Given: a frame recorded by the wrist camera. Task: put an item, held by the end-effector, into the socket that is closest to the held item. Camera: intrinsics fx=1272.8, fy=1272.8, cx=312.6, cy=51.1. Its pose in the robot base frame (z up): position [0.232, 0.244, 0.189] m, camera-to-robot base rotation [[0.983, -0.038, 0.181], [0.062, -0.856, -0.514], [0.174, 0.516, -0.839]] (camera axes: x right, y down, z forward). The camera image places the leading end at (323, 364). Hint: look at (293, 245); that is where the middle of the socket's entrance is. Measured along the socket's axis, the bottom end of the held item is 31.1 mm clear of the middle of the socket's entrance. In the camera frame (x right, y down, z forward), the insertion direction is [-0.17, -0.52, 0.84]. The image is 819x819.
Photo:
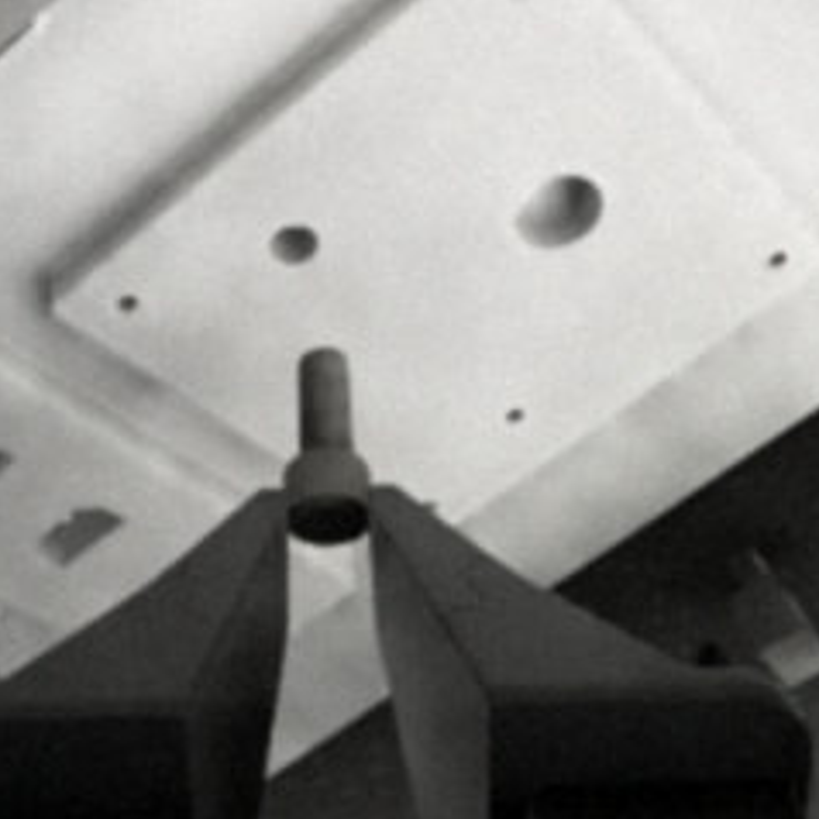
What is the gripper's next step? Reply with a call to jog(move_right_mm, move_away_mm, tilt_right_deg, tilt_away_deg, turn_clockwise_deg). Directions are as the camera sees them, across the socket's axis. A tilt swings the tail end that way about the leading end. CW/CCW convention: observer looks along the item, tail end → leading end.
jog(0.0, 1.7, 9, -2, 0)
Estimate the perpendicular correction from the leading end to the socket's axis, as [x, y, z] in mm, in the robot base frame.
[0.4, -1.6, 0.0]
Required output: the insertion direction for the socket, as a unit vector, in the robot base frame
[0.00, 0.00, -1.00]
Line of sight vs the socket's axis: 41 degrees
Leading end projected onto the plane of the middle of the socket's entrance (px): (291, 238)
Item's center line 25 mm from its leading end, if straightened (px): (355, 490)
